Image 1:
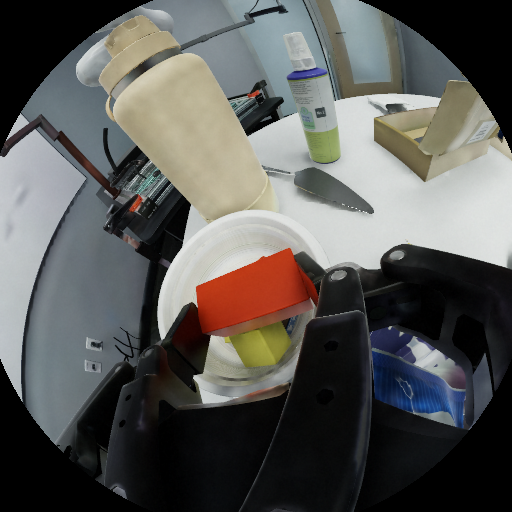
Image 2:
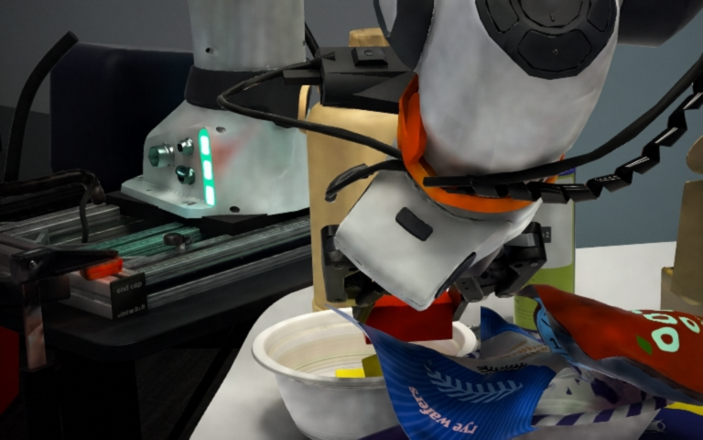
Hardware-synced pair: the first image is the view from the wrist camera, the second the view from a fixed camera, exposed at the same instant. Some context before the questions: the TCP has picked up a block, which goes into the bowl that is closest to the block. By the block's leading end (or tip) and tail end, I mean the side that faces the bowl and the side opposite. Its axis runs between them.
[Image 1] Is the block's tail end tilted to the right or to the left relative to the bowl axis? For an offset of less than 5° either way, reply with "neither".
neither
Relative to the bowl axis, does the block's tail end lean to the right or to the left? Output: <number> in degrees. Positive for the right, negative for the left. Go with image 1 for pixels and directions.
0.5
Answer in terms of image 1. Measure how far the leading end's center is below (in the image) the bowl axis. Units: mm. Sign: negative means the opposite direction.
14.9
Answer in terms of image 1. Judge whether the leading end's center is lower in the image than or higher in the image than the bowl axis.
lower
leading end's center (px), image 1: (261, 303)
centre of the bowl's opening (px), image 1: (226, 291)
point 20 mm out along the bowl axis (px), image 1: (211, 282)
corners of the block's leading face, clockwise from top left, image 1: (218, 297), (298, 266), (314, 308), (225, 337)
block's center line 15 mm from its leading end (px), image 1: (252, 297)
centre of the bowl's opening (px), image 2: (364, 341)
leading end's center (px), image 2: (407, 335)
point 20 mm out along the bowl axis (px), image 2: (363, 313)
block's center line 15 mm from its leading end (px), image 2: (406, 314)
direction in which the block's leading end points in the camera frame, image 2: [0.03, 0.97, 0.26]
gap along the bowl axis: 10.2 mm
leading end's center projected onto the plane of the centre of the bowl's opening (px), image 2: (407, 349)
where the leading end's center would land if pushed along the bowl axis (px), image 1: (267, 307)
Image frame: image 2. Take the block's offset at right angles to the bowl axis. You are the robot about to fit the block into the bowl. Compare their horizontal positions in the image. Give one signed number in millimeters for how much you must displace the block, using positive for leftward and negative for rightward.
+29.5 mm
